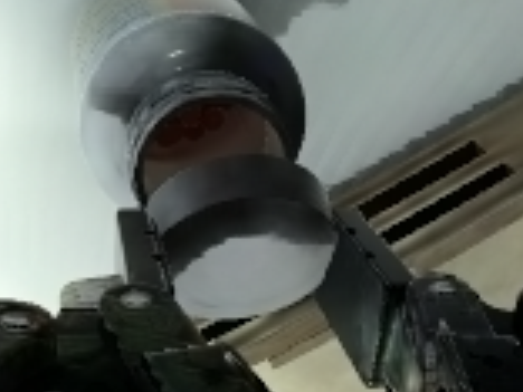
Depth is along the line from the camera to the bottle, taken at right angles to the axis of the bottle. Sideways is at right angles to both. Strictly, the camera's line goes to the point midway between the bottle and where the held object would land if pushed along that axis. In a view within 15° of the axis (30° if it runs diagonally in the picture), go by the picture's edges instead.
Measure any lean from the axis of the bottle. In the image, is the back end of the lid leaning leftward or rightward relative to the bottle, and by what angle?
Leftward, 9°
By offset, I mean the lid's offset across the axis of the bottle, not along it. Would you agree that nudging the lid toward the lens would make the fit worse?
No
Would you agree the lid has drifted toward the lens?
No
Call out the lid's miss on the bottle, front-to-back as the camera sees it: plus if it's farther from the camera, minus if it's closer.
+7.8 mm
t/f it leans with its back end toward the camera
false
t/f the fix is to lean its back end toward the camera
true
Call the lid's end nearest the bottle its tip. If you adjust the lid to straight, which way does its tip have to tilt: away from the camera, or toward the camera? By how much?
Away from the camera, 18 degrees
